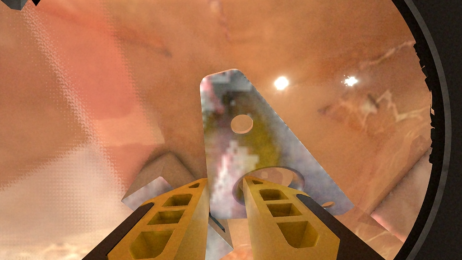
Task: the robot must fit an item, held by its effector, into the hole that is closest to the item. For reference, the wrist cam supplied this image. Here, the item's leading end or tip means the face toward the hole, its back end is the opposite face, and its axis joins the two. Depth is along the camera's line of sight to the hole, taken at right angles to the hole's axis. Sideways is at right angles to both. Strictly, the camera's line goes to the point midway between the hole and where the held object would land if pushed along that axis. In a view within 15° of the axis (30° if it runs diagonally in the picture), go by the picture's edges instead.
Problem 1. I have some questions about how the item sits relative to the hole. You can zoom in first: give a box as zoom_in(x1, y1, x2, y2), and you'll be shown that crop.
zoom_in(160, 80, 340, 260)
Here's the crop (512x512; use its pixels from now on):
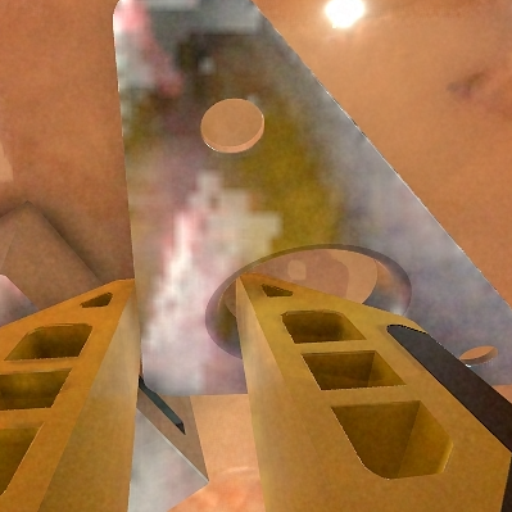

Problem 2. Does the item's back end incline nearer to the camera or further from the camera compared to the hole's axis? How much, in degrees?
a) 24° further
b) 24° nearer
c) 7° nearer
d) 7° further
b

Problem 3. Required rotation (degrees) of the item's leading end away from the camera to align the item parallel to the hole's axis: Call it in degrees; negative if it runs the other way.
-24

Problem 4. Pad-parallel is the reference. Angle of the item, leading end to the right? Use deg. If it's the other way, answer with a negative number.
-48

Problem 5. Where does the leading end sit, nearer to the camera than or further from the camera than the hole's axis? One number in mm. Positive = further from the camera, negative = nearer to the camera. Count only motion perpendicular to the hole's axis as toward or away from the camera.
-5

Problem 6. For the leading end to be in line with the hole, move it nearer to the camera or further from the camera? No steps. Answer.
further

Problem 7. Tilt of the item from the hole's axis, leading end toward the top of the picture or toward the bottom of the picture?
up

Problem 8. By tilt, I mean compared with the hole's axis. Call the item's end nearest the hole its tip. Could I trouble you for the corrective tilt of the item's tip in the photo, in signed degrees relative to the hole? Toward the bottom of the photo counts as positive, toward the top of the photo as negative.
+4°

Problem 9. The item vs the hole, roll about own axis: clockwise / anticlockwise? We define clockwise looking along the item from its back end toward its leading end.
anticlockwise

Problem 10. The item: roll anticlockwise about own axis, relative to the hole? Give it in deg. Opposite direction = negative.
7

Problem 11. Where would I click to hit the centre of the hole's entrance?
(151, 394)

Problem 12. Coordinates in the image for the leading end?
(154, 388)

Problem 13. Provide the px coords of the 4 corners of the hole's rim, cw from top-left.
(114, 347), (182, 421), (185, 436), (114, 362)

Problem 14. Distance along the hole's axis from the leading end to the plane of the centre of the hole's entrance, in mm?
3 mm

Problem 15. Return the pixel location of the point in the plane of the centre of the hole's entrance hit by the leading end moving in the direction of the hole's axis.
(144, 395)
